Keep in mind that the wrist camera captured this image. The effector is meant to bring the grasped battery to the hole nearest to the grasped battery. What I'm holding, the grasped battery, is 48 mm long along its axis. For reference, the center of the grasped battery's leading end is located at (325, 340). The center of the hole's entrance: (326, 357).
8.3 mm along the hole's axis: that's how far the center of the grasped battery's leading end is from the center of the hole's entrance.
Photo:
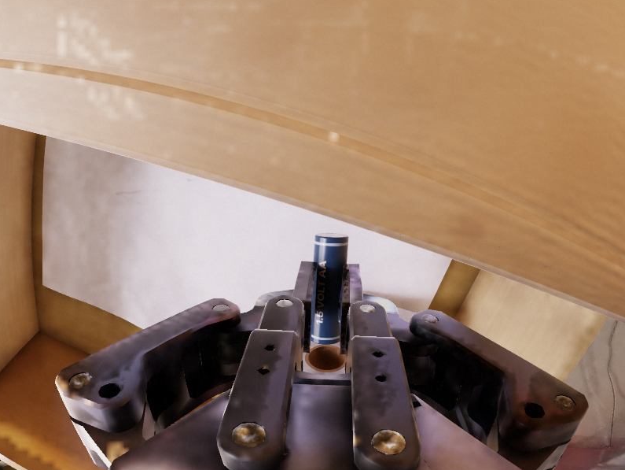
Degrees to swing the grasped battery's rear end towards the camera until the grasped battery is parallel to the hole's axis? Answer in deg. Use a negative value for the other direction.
+10.4

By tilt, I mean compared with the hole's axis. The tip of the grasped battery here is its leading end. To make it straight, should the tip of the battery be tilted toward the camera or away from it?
The tip should be tilted 10.4° away from the camera.

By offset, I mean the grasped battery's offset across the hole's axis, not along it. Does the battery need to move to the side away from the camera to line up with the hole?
No

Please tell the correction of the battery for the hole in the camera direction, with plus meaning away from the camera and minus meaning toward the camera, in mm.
-1.9 mm

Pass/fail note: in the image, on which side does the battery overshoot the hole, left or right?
Left

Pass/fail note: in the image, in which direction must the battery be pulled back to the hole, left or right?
Right
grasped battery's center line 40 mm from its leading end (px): (329, 253)
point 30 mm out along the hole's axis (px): (327, 300)
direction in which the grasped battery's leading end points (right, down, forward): [-0.08, 0.97, 0.25]
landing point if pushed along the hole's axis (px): (324, 355)
